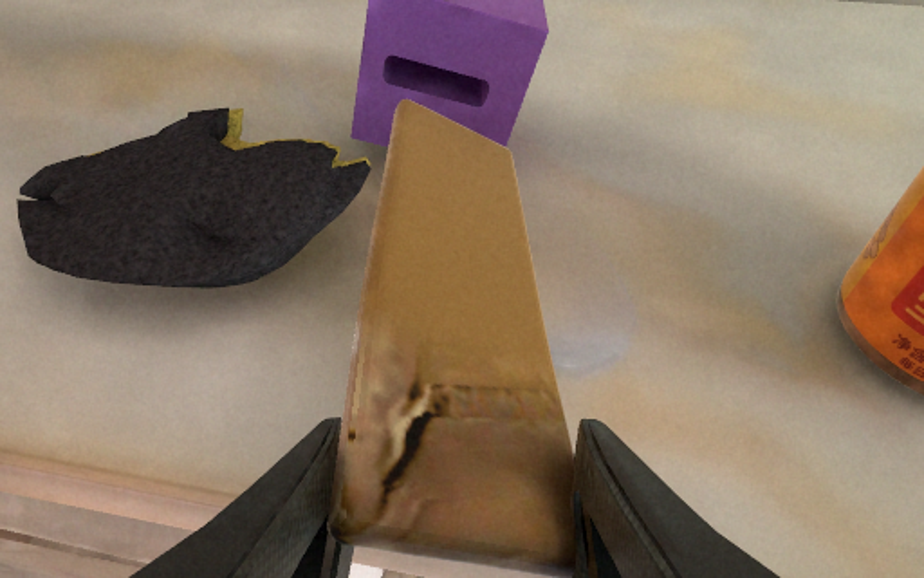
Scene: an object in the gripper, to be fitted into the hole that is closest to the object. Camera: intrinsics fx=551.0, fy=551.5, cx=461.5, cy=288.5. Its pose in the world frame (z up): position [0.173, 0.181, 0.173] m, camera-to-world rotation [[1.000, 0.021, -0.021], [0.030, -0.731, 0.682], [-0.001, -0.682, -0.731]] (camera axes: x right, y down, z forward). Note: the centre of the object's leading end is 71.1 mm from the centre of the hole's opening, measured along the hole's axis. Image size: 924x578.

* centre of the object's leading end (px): (454, 132)
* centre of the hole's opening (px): (436, 81)
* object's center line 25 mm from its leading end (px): (456, 167)
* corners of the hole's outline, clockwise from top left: (385, 53), (492, 81), (483, 108), (381, 82)
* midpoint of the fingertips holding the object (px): (457, 449)
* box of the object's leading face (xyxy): [396, 97, 509, 164]
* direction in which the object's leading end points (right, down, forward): [-0.03, -0.66, 0.75]
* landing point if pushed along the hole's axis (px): (460, 46)
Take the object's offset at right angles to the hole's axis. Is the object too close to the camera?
Yes.
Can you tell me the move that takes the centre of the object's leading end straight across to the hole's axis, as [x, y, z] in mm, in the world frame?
[-11.4, 0.0, -16.6]
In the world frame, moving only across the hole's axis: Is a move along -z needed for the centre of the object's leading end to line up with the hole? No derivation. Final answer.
yes
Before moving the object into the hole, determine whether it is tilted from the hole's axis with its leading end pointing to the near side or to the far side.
far side
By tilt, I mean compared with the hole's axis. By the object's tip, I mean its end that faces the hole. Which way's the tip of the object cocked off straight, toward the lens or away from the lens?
Away
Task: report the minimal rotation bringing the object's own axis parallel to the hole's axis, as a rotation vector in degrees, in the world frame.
[6, 0, -3]
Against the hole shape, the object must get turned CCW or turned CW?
CCW
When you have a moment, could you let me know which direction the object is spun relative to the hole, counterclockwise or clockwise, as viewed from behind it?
Clockwise
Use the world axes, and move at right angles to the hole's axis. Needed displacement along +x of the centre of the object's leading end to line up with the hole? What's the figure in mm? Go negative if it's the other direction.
-11.4
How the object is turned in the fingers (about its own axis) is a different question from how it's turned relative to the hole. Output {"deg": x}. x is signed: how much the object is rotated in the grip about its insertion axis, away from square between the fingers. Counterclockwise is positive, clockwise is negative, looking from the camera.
{"deg": -28.3}
